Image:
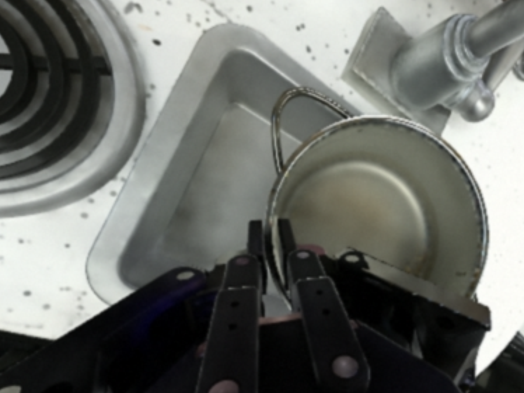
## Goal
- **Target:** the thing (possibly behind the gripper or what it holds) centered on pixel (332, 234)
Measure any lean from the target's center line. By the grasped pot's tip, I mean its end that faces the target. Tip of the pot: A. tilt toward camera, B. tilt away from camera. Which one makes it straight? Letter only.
A

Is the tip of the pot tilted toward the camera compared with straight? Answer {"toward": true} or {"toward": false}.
{"toward": false}

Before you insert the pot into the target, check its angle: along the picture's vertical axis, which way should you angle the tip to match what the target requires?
Up

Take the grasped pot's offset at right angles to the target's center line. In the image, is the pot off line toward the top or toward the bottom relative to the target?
Toward the top

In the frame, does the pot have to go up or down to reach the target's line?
It has to go down in the frame.

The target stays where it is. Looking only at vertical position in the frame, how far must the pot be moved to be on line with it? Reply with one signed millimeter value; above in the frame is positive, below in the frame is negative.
-3.4 mm

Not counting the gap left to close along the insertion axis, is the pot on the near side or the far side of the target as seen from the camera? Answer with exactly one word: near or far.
far
